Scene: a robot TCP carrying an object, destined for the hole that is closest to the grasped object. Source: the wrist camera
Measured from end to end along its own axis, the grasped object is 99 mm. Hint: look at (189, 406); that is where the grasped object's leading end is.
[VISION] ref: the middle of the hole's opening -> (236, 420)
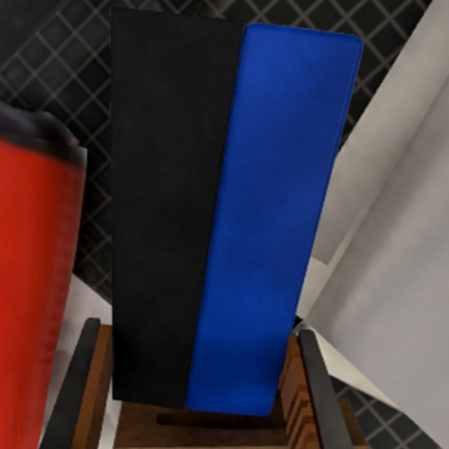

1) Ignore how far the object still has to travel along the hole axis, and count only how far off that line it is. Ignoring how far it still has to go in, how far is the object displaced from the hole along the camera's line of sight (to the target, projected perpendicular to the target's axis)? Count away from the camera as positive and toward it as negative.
+1.1 mm
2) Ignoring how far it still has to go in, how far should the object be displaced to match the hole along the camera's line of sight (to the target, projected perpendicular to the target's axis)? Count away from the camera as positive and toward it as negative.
-1.1 mm
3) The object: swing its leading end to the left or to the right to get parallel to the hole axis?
Right
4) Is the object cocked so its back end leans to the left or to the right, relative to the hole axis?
Right
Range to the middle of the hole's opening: 13.8 cm
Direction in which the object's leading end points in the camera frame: [-0.09, 0.87, 0.49]
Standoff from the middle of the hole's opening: 4.7 mm
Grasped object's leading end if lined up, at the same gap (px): (236, 409)
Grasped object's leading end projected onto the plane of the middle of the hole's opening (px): (190, 418)
